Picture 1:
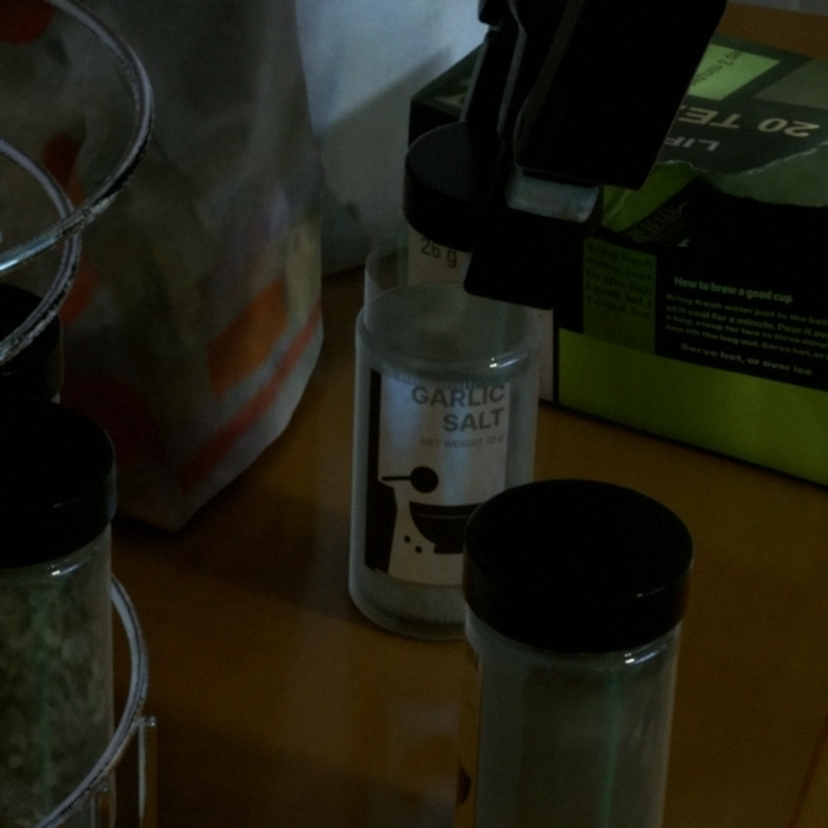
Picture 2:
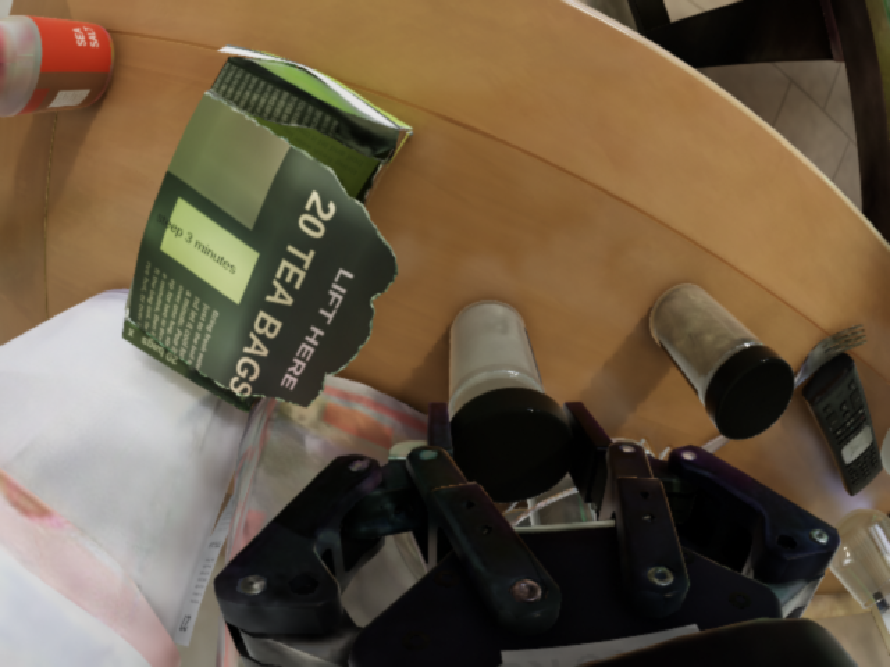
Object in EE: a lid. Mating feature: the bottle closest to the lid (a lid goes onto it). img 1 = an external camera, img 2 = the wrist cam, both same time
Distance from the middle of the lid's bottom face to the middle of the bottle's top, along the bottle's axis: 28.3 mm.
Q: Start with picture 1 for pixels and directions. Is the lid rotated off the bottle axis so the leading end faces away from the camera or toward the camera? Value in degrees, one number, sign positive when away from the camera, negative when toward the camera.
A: 1

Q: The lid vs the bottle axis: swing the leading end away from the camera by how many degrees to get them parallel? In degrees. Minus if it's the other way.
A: -1

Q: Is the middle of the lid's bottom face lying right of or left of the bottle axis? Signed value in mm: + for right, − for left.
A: 11

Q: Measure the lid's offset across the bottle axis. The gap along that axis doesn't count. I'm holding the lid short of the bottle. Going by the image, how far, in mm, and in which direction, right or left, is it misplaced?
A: 11 mm, right
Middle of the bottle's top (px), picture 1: (450, 320)
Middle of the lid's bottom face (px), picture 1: (502, 210)
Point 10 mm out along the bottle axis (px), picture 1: (451, 281)
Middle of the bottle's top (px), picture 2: (498, 414)
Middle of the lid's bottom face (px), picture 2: (507, 438)
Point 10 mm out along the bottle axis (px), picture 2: (500, 429)
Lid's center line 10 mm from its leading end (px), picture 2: (511, 456)
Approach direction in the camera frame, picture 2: [0.02, -0.46, 0.89]
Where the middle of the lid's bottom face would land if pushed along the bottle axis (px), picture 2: (501, 393)
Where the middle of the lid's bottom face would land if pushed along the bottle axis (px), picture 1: (496, 320)
